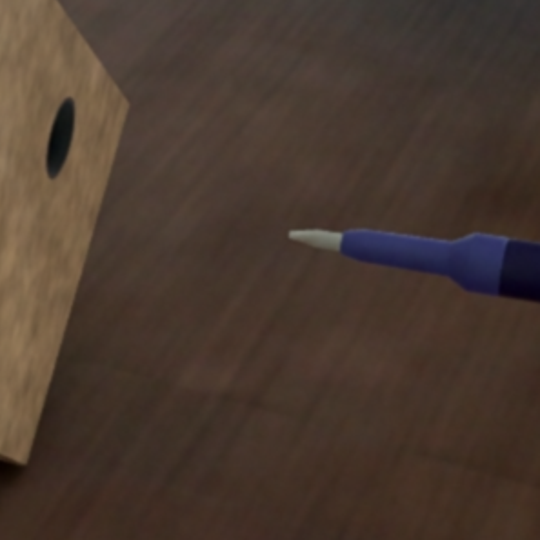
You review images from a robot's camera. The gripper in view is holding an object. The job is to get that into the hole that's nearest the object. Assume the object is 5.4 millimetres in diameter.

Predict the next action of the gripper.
Tilt the object's tail end 5° toward the bottom of the picture and 3° to the far side, pivoting on its leading end. Shift the object 3.7 mm toward the top of the picture and 0.6 mm to the far side. Then guide it straight in.
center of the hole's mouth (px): [60, 138]
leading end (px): [289, 234]
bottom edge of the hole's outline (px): [52, 175]
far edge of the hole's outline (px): [70, 140]
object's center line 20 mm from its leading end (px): [504, 267]
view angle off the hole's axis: 74°
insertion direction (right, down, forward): [-0.95, -0.25, 0.20]
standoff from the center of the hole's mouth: 23.7 mm
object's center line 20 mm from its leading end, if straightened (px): [501, 286]
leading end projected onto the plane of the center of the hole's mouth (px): [50, 176]
